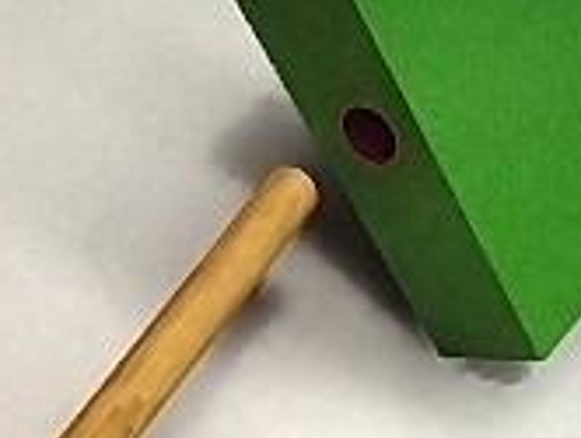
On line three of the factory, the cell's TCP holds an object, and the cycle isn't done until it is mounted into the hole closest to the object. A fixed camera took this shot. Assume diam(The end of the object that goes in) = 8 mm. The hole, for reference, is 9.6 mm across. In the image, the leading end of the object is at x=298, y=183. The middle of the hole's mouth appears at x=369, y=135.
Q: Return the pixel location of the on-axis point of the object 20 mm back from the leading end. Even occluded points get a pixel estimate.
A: x=222, y=280
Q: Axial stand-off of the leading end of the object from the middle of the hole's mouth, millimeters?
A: 13.9 mm
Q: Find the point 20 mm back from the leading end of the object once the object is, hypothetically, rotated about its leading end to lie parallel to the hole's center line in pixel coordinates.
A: x=207, y=271
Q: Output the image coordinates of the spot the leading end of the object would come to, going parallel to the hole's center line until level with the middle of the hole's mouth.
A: x=355, y=127
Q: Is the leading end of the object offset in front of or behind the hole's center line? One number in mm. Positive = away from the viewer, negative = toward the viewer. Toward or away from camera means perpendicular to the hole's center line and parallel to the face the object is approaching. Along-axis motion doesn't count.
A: +0.9
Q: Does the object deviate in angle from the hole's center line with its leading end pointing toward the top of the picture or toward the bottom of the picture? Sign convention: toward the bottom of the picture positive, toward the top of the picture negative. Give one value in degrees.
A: -7
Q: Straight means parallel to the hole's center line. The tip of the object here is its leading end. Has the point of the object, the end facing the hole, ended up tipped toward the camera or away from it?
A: Away from it
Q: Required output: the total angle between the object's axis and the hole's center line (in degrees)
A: 7
